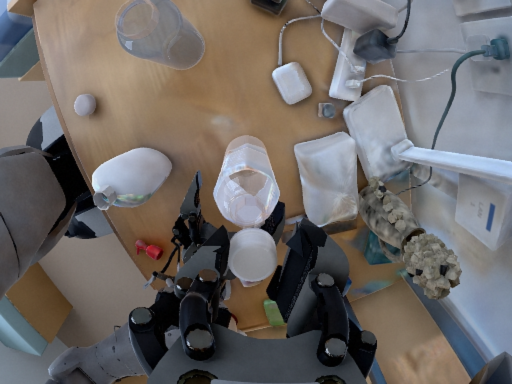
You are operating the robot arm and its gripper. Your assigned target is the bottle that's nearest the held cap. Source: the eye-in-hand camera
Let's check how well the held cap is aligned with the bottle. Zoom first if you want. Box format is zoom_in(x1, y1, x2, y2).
zoom_in(190, 190, 290, 290)
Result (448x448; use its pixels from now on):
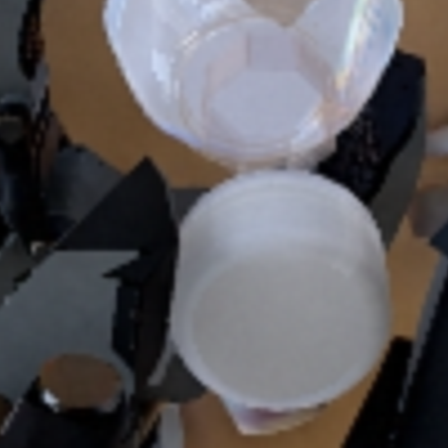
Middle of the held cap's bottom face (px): (278, 260)
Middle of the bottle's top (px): (270, 124)
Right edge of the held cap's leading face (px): (383, 255)
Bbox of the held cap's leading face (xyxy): [173, 167, 383, 346]
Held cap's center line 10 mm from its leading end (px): (279, 298)
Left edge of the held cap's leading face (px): (174, 264)
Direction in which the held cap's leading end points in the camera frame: [-0.03, -0.30, 0.95]
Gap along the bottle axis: 35 mm
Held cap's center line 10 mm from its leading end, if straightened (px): (280, 303)
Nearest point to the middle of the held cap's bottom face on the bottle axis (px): (275, 243)
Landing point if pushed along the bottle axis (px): (272, 140)
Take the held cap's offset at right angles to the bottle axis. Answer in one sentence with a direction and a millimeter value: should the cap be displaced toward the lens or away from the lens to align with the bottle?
It should be displaced 3 mm toward the lens.
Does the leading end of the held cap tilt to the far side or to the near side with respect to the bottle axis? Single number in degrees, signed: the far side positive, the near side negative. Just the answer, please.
+5
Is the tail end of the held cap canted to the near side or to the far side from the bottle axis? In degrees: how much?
5° to the near side
